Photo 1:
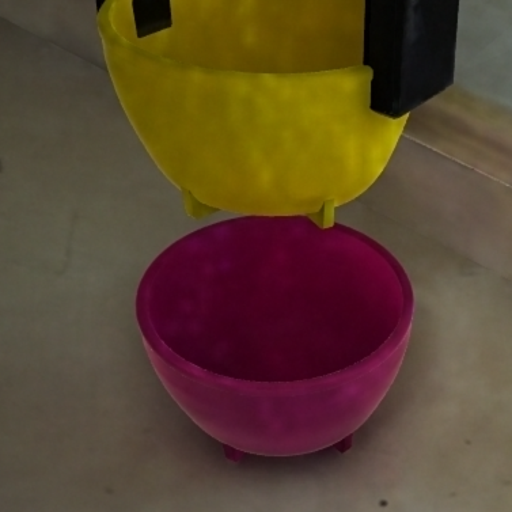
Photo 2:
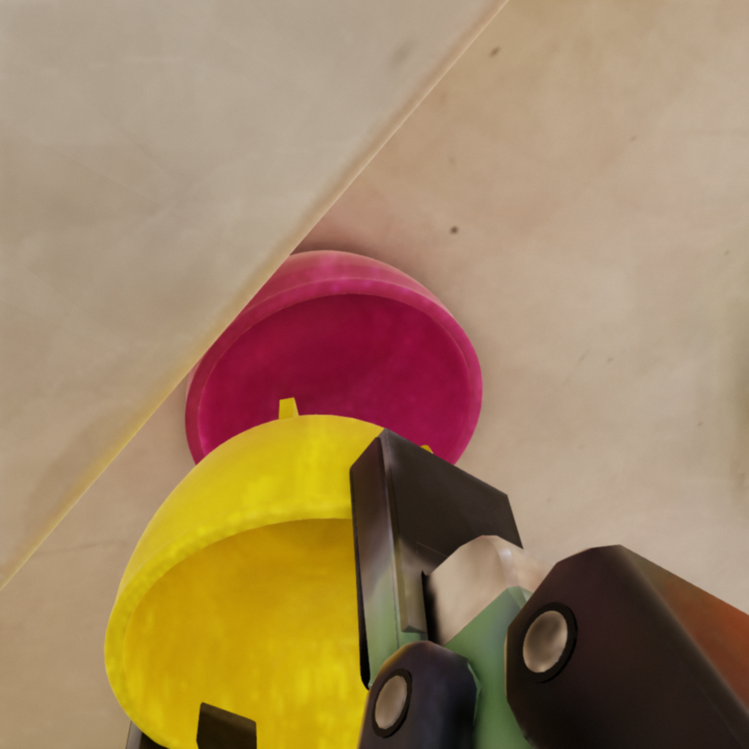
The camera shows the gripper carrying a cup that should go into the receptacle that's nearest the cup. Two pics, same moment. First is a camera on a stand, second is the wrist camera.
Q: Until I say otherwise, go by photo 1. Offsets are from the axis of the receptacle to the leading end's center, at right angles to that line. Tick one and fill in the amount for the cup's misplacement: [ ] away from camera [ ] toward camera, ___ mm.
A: Away from camera, 9 mm
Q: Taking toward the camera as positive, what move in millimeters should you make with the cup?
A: 9 mm
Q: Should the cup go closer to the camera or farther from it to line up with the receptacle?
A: Closer
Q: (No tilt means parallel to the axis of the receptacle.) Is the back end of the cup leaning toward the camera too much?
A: No
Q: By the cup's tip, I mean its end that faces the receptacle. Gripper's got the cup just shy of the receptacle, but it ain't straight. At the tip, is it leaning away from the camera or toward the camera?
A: Toward
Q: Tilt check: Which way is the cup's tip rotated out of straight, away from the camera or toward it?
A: The tip is rotated 7° toward the camera.
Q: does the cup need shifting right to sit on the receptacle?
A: no
